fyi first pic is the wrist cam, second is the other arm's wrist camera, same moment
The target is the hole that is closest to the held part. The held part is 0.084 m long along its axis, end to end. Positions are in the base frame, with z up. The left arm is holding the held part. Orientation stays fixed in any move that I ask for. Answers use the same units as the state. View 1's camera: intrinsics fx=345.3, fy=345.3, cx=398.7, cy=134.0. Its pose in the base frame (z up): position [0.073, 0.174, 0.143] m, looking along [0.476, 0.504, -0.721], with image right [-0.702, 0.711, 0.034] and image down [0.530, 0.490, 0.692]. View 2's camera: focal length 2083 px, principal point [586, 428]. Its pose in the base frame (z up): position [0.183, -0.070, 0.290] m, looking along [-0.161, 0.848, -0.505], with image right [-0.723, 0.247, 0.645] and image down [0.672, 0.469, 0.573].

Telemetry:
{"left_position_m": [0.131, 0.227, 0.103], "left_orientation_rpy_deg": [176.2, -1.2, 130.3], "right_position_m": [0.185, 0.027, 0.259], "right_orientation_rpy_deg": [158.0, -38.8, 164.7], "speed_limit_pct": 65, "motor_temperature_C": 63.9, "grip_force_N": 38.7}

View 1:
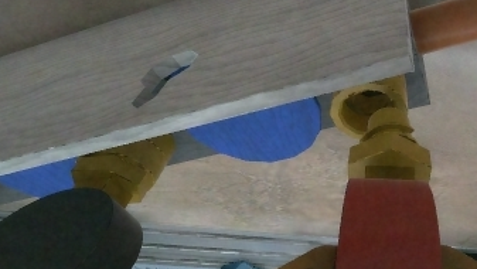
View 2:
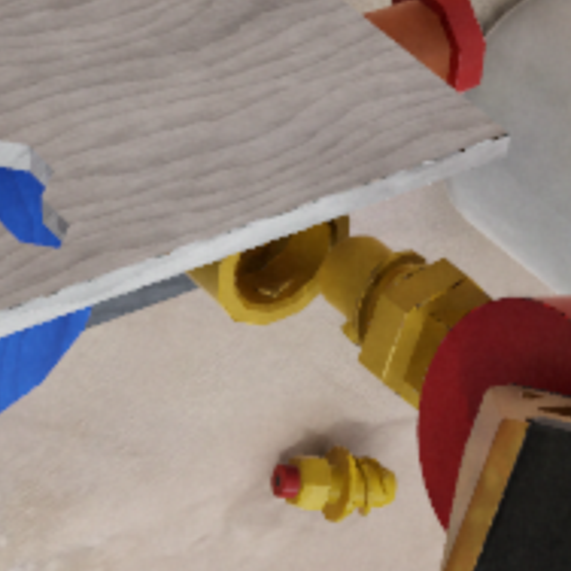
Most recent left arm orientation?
[176.2, -1.2, 130.3]

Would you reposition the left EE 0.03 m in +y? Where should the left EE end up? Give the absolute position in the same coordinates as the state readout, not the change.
[0.131, 0.257, 0.103]
